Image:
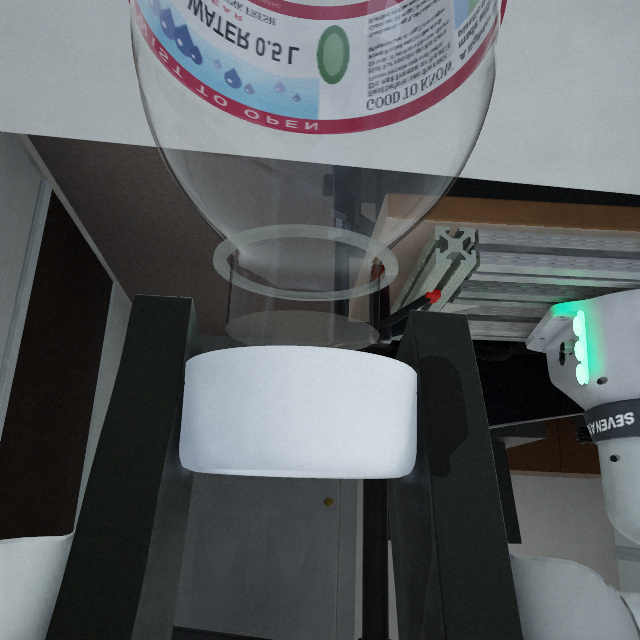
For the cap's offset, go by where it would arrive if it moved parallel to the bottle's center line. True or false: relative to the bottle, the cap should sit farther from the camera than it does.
True
